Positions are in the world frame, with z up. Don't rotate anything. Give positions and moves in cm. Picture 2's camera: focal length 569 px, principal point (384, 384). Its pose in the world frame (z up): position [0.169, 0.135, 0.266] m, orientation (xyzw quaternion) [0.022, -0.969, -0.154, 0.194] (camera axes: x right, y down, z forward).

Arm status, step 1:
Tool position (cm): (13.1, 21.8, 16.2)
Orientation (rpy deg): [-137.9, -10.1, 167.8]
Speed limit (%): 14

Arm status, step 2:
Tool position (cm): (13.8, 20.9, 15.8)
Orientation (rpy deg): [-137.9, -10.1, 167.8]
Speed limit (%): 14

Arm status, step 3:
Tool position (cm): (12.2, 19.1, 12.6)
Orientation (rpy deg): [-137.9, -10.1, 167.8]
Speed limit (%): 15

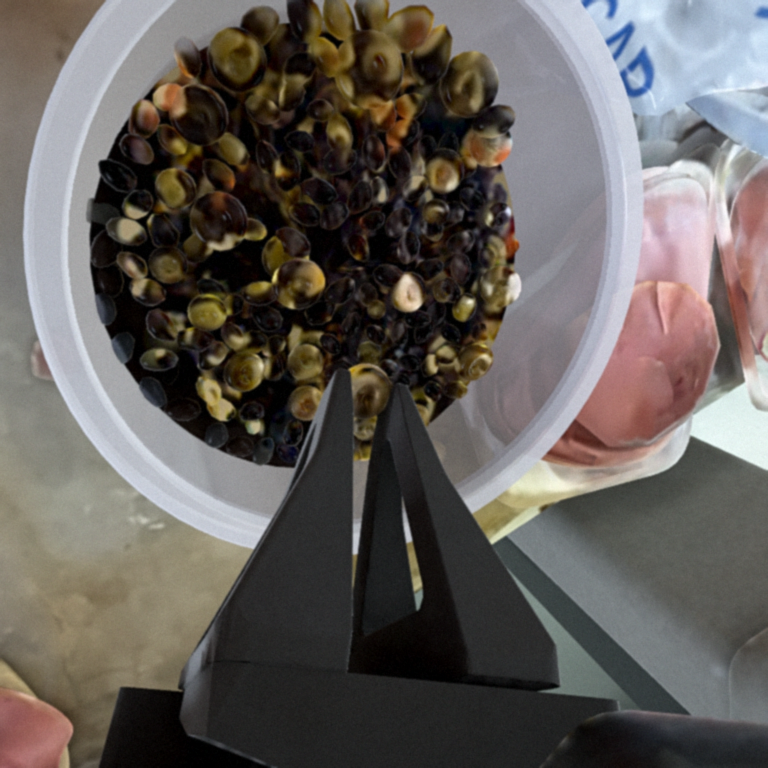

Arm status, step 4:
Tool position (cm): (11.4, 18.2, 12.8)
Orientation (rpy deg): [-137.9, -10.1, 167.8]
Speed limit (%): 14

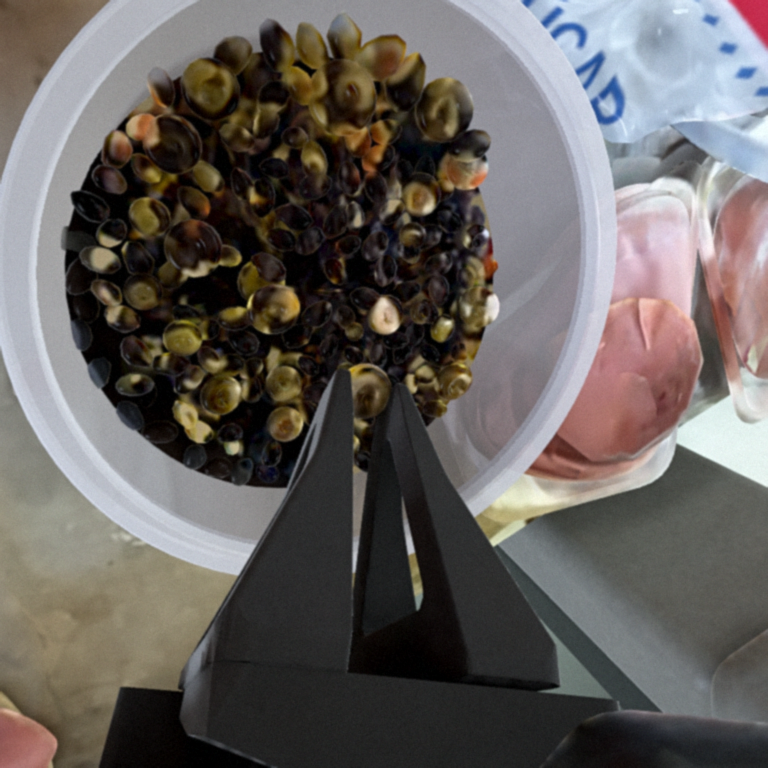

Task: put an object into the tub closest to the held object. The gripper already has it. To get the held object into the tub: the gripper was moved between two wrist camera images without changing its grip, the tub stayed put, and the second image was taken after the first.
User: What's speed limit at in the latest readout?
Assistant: 14%
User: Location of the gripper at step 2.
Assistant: (13.8, 20.9, 15.8)
